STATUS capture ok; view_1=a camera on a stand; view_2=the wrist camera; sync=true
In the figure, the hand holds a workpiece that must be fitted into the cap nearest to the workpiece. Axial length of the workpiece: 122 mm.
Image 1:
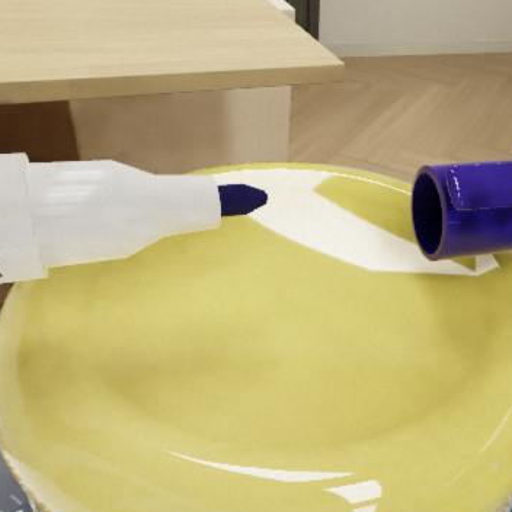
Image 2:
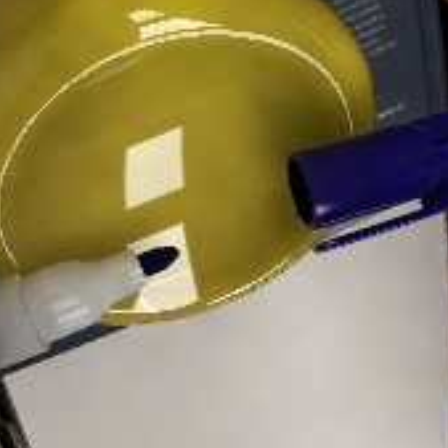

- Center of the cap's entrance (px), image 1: (426, 214)
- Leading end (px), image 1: (268, 197)
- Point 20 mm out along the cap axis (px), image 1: (304, 225)
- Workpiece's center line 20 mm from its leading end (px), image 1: (114, 209)
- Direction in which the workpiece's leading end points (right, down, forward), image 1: [0.88, -0.14, 0.45]
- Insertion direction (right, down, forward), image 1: [0.95, -0.12, 0.30]
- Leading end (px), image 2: (179, 250)
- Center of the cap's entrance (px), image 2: (300, 191)
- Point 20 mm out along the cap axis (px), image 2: (198, 218)
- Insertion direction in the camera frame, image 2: [0.97, -0.22, 0.12]
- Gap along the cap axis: 25.3 mm
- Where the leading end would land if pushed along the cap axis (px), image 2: (311, 214)
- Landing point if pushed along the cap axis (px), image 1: (432, 184)

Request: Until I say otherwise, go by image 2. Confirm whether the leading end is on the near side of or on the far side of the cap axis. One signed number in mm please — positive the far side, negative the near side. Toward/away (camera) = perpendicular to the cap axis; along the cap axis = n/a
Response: -3.5

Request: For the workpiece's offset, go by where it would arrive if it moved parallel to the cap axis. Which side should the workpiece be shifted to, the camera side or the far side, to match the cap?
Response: The far side, 3.5 mm.

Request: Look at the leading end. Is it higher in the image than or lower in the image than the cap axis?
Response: Lower

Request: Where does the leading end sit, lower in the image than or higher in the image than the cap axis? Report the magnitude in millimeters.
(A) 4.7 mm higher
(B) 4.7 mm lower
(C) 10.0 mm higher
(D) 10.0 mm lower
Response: B

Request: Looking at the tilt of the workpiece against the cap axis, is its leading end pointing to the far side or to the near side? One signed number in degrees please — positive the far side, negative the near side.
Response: -3

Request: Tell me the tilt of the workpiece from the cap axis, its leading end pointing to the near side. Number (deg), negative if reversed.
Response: 3

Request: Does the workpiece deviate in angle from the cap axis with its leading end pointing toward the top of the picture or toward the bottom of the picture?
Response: Up

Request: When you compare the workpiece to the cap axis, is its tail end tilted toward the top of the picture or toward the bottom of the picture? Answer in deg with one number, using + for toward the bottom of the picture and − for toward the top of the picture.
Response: 9
